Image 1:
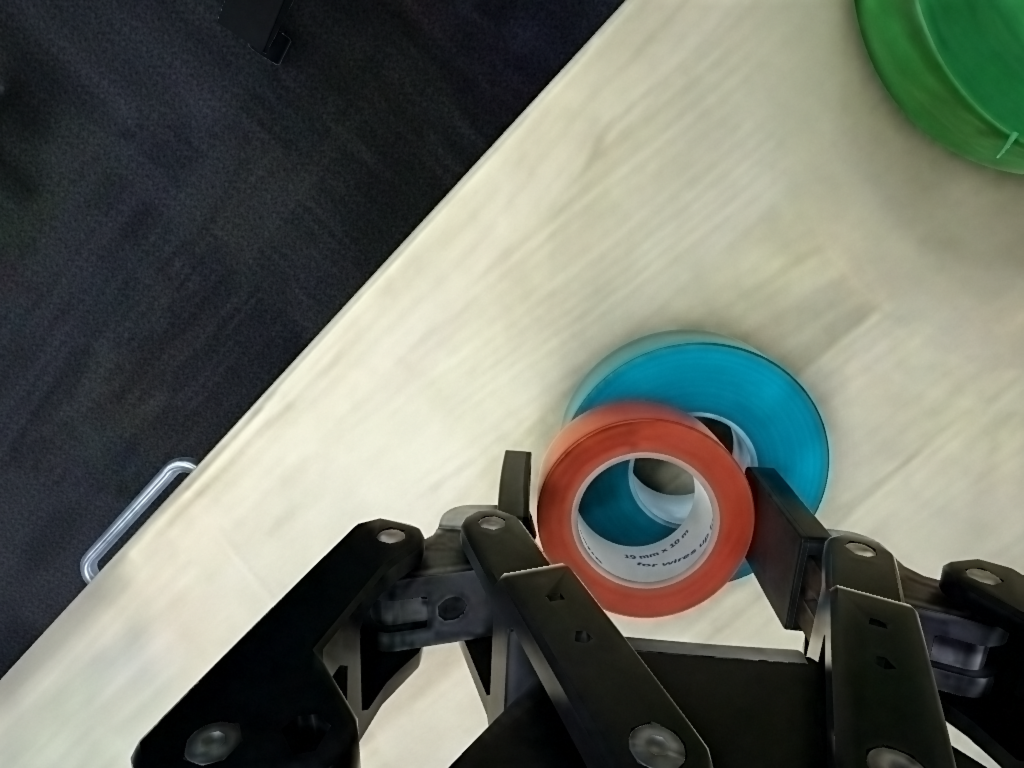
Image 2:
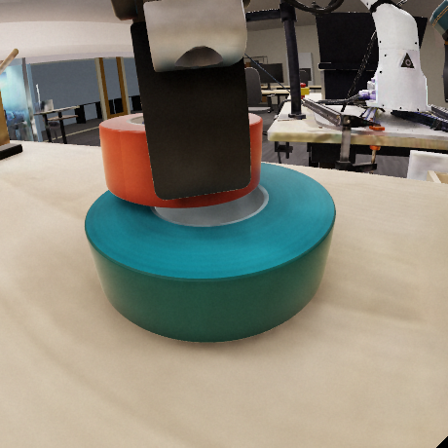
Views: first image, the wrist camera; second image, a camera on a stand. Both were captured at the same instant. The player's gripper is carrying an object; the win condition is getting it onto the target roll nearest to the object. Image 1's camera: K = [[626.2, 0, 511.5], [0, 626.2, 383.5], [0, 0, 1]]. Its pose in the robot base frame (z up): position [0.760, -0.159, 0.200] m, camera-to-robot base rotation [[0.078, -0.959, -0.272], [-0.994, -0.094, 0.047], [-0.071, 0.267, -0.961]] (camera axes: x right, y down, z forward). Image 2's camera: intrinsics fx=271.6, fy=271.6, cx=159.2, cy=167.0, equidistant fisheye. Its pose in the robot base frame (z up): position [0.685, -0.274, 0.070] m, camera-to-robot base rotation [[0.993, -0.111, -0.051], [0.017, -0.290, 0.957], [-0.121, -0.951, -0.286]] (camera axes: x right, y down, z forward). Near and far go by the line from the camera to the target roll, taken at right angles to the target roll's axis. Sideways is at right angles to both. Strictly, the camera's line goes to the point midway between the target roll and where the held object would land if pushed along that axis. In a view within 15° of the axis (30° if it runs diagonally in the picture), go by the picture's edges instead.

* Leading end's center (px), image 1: [633, 490]
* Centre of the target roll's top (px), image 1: [692, 472]
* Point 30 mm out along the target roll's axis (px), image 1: [720, 526]
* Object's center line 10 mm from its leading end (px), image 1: [638, 505]
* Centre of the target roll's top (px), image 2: [208, 195]
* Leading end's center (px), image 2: [183, 174]
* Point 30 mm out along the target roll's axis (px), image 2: [200, 90]
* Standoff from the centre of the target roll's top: 1.9 mm
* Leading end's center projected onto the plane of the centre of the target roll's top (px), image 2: [184, 180]
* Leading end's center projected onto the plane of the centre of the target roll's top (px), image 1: [632, 487]

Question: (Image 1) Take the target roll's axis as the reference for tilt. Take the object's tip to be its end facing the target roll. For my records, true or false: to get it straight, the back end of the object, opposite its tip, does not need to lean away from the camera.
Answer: False

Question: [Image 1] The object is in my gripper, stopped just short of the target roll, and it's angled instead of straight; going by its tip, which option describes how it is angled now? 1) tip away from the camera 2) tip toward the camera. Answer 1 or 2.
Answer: 1

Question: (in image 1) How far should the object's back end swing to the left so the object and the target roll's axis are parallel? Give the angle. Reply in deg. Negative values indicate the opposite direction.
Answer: 2.0

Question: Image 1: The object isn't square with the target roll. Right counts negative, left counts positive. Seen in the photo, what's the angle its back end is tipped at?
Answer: -2.0°
